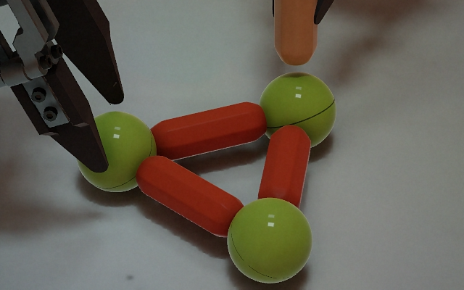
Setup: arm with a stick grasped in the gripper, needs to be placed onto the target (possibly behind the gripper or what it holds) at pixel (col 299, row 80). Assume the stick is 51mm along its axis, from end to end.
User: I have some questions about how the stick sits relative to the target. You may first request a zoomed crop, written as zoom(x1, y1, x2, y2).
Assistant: zoom(190, 0, 330, 140)
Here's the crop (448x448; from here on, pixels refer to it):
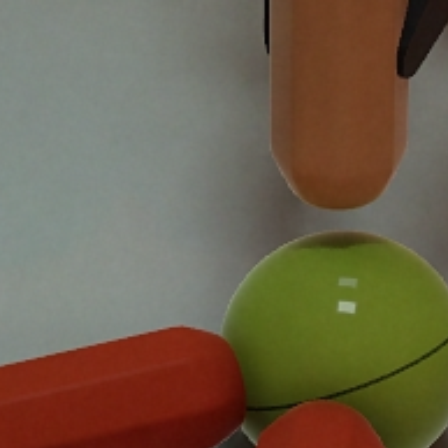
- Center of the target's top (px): x=350, y=257
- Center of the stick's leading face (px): x=338, y=187
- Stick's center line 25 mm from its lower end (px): x=339, y=29
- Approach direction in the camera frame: [-0.03, 0.76, 0.65]
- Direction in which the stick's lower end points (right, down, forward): [0.01, 0.82, 0.57]
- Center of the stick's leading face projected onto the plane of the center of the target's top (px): x=336, y=211
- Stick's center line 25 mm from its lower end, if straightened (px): x=348, y=40
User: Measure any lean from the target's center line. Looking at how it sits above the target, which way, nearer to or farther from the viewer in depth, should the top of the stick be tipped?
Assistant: Toward the viewer
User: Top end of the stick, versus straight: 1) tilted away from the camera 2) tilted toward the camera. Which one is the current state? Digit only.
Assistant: 1
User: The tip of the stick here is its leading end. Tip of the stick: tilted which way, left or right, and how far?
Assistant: 2.9° to the right
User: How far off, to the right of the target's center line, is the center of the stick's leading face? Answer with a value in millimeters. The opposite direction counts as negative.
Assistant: -2.3
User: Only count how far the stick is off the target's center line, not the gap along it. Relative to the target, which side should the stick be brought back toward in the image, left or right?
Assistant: Right
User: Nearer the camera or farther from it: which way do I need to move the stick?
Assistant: Nearer the camera.
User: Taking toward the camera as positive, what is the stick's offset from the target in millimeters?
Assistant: -10.0 mm
